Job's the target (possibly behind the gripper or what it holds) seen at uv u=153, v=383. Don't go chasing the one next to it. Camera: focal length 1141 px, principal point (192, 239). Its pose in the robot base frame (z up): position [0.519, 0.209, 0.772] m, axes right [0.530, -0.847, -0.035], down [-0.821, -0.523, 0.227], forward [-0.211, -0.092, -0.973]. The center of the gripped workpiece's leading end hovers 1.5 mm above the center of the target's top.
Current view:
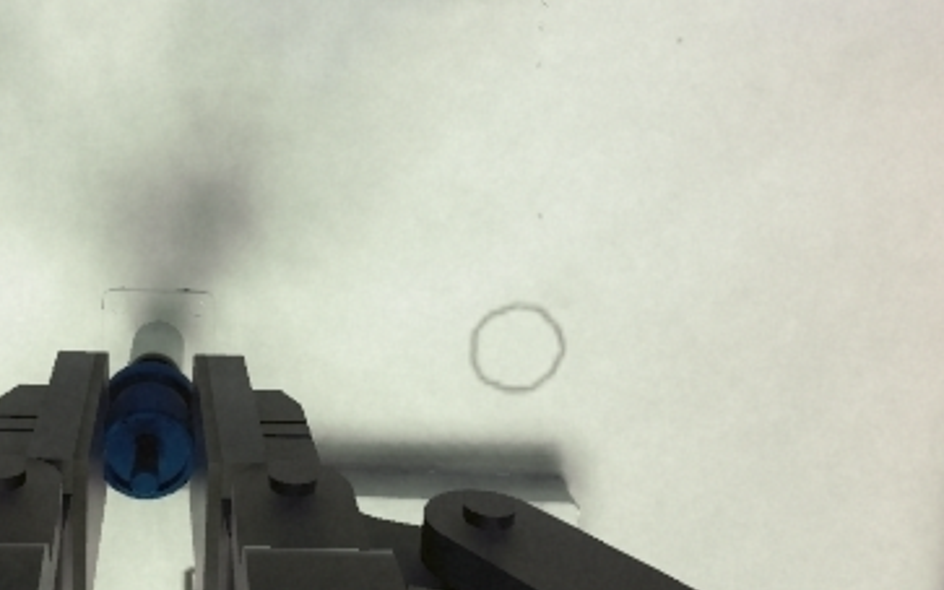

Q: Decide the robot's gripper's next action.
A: Tilt the gripped workpiece's back end 4° left and 4° to the near side, pivoting on its leading end. Shift the gripped workpiece 0.27 cm to the near side. Then push it straight on.
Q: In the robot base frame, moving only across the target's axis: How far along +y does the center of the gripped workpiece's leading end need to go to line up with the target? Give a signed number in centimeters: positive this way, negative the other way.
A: +0.11
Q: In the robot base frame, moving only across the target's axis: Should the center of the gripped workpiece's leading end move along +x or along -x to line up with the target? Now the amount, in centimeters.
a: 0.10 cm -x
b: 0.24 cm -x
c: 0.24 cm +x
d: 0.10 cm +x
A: c
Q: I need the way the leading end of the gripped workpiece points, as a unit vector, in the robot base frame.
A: [0.04, 0.08, -1.00]
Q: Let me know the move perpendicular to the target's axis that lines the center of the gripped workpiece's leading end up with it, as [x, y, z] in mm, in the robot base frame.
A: [2.4, 1.1, 0.0]
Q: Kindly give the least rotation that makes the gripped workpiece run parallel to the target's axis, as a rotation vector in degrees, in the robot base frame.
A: [-5, 2, 0]
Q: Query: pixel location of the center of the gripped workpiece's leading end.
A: (150, 404)
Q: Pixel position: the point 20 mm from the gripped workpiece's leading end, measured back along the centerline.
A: (147, 473)
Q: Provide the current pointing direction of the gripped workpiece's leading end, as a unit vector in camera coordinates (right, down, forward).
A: [-0.02, -0.30, 0.95]
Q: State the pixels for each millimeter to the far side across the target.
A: 6.6
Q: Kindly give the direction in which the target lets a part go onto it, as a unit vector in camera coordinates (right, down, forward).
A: [0.03, -0.23, 0.97]
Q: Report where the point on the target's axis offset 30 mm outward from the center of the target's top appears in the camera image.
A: (136, 472)
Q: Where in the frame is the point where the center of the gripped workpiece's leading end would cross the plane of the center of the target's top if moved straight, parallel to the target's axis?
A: (151, 400)
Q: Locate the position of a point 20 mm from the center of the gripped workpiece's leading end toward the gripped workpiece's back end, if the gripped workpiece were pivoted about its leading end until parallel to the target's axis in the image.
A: (139, 462)
